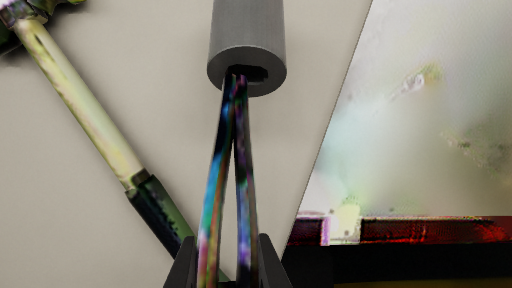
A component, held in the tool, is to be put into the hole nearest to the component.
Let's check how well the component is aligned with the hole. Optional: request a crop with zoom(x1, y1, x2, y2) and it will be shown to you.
zoom(160, 0, 360, 200)
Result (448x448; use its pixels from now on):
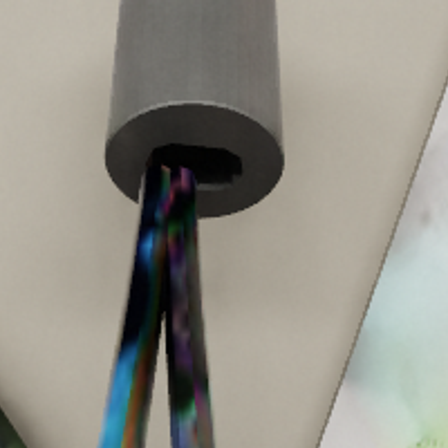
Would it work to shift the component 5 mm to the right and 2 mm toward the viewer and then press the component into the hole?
No. Tilt the component's back end 5.6° toward the viewer, pivoting on its leading end. Then make that move, and slide it straight in.
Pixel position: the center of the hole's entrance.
(194, 168)
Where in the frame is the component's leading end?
(169, 178)
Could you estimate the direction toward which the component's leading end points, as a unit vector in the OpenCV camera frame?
[0.01, -0.94, 0.33]
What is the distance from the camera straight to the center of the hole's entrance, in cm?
13.9 cm
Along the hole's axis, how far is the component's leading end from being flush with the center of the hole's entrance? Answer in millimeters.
2 mm
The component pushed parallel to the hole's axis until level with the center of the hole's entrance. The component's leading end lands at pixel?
(169, 172)
